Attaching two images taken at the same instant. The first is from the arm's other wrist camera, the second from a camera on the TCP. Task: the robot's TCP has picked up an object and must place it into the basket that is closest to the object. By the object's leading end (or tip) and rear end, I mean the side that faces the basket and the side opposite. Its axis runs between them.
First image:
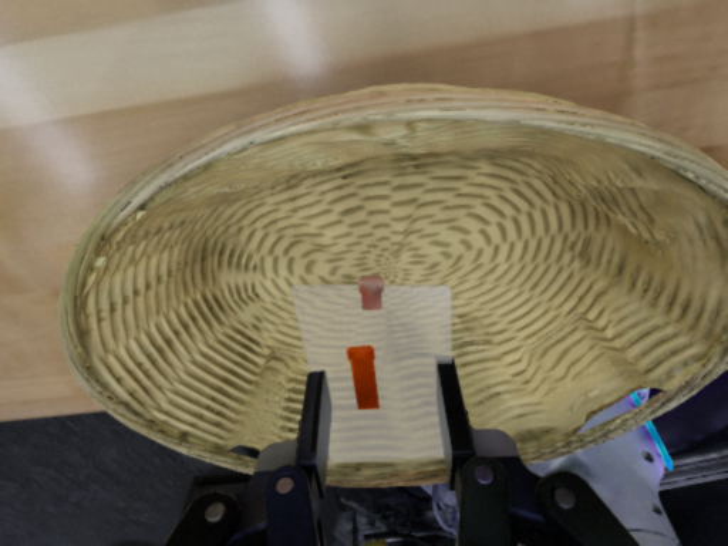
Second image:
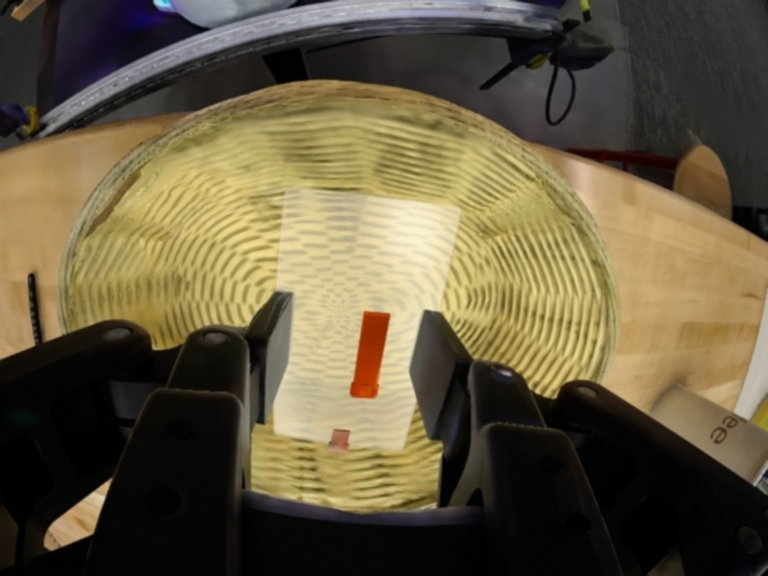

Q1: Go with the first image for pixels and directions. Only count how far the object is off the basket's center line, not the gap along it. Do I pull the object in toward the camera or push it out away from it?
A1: Pull it in toward the camera, 12 mm.
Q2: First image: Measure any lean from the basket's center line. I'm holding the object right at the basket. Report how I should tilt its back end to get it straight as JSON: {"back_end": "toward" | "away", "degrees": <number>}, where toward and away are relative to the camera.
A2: {"back_end": "away", "degrees": 4}
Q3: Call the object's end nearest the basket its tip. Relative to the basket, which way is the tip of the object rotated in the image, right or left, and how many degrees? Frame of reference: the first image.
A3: Right, 2 degrees
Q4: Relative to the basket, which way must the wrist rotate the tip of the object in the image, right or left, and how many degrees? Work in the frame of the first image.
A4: Left, 2 degrees
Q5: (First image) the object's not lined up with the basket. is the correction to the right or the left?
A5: to the right
